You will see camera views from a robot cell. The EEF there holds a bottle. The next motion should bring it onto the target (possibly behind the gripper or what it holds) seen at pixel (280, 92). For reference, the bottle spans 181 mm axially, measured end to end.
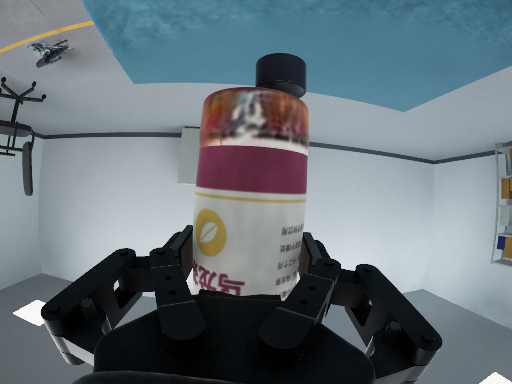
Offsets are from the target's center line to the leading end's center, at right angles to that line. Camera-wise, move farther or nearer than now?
Nearer
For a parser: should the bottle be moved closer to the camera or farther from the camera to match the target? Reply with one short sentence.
It should be moved closer to the camera.
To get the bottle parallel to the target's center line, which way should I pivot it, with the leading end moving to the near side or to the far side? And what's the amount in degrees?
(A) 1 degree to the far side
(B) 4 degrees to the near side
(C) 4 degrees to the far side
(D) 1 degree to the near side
C
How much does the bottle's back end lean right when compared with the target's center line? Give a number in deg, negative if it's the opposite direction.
-1
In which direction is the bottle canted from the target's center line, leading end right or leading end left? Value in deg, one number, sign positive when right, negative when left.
1
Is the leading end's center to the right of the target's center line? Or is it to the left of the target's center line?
left
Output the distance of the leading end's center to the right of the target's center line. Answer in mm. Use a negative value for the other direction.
-14.3
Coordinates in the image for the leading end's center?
x=256, y=102
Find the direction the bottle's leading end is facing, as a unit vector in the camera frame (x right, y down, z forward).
[0.07, -1.00, -0.05]
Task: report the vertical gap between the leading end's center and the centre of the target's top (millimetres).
5.4
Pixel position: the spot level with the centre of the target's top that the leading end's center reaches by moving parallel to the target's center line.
x=256, y=94
